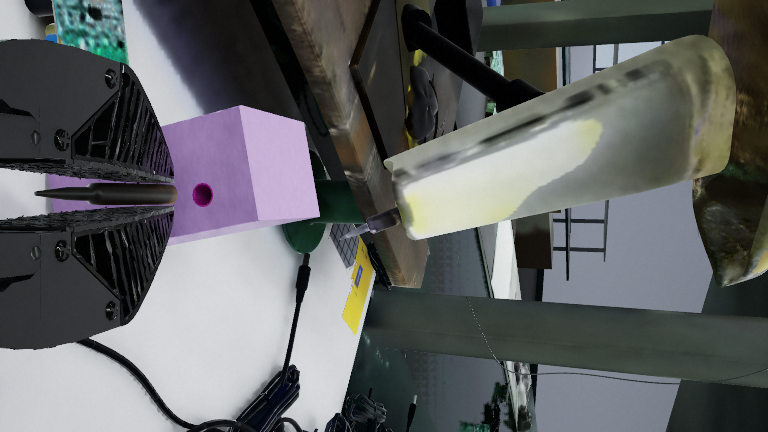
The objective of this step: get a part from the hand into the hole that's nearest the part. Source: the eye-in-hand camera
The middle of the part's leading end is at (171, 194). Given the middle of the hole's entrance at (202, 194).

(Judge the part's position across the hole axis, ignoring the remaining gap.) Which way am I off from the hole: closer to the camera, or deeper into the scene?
Deeper into the scene.
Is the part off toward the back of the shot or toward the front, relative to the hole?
Toward the back
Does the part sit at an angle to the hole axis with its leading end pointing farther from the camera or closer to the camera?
Closer
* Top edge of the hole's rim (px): (202, 184)
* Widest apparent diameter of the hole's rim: 21 px
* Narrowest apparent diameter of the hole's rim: 18 px
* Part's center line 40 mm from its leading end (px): (52, 193)
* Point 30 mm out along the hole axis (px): (145, 194)
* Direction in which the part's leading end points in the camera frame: [0.52, -0.02, 0.85]
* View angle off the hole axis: 34°
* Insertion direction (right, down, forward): [0.31, -0.03, 0.95]
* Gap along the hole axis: 15 mm
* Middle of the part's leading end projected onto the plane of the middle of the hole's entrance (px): (197, 194)
